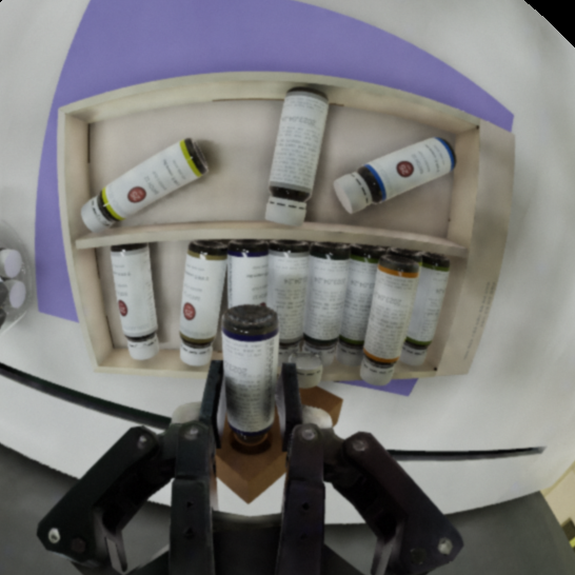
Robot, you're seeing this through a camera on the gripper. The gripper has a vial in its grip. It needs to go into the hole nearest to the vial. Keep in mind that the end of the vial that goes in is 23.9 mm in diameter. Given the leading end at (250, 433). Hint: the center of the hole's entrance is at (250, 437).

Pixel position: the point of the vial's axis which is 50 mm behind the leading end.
(250, 355)

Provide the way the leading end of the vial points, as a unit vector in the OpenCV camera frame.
[-0.02, 0.89, 0.46]

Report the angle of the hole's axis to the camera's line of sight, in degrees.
42°

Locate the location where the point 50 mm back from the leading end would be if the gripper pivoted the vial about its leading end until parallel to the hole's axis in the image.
(251, 355)

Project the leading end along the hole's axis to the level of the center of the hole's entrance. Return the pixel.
(250, 438)

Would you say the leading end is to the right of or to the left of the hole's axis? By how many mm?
0 mm
